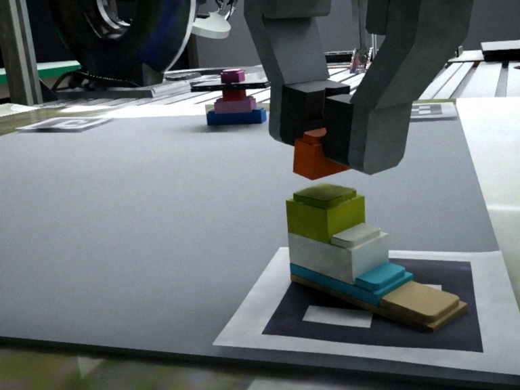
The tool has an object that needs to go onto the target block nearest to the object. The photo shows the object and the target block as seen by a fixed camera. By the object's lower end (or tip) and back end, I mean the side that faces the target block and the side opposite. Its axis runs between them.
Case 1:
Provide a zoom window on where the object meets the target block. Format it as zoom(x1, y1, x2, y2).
zoom(240, 90, 420, 270)
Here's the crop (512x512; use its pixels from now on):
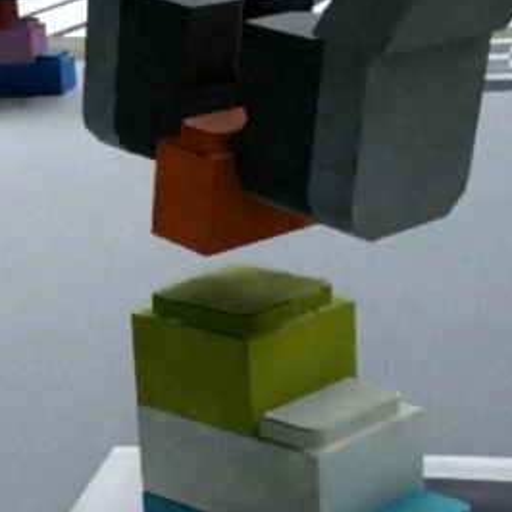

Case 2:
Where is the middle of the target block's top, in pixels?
(241,287)

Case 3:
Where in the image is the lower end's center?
(289,213)

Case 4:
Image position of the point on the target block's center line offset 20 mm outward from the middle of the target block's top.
(231,86)

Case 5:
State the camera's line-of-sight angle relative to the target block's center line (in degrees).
73°

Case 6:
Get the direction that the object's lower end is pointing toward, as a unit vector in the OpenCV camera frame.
[-0.04, 0.92, 0.39]

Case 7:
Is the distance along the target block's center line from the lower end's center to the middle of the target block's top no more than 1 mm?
No

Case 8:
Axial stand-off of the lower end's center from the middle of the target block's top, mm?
5 mm

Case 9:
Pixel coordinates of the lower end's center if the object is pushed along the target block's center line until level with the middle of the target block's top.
(291,264)

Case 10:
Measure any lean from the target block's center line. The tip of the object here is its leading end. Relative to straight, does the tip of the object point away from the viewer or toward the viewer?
away

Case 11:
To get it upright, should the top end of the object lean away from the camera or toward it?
away

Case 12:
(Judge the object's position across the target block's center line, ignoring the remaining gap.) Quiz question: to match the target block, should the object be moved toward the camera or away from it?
Toward it

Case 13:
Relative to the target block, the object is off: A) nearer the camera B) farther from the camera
B

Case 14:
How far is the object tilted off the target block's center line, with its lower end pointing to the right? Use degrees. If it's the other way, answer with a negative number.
-7

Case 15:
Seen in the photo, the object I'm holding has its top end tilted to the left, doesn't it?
No
